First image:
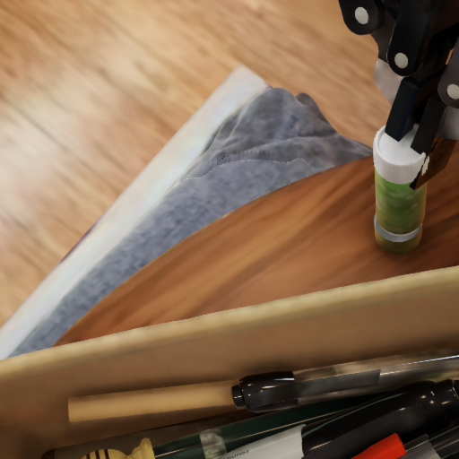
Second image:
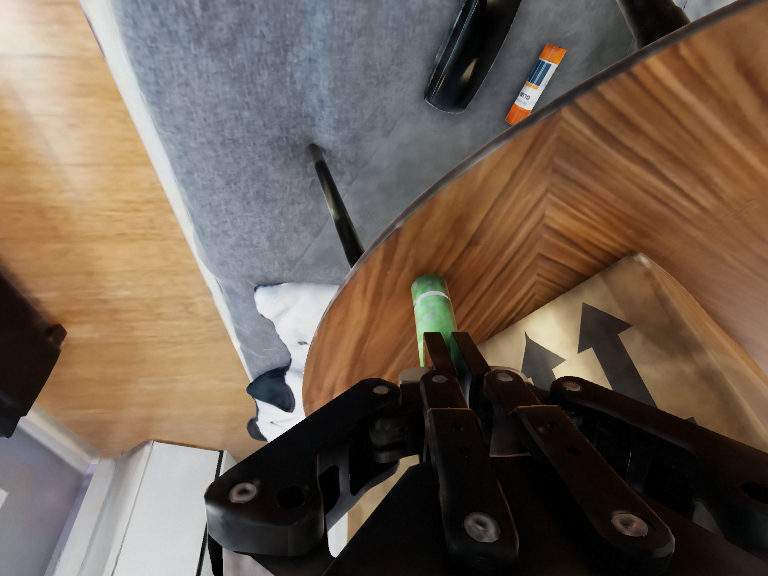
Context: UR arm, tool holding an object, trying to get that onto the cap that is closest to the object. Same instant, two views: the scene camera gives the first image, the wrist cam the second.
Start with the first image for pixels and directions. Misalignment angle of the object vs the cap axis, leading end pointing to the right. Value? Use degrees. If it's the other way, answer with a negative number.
-1
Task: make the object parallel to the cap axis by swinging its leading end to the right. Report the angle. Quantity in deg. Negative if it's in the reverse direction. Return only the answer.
1
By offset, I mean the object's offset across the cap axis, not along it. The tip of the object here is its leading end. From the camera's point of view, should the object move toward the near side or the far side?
Toward the near side.
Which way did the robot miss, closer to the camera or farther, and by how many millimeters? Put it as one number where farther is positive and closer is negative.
+1.4 mm
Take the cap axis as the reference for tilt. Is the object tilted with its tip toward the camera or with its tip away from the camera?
It's tilted 4° with its tip toward the camera.
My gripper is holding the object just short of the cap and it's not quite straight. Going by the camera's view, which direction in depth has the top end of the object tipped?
Away from the camera
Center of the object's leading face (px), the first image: (400, 218)
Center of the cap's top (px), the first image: (398, 225)
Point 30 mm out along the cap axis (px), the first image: (398, 191)
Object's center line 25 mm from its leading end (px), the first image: (401, 186)
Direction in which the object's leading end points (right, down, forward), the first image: [0.14, 0.46, 0.88]
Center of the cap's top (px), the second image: (431, 298)
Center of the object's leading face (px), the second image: (432, 301)
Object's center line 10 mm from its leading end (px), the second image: (434, 316)
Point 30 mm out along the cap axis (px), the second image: (440, 348)
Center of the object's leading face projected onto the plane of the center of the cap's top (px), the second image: (431, 296)
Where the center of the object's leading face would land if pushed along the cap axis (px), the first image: (400, 222)
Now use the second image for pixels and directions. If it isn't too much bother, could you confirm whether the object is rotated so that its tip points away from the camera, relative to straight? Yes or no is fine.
Yes
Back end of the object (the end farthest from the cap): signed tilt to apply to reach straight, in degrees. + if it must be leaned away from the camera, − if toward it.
4°
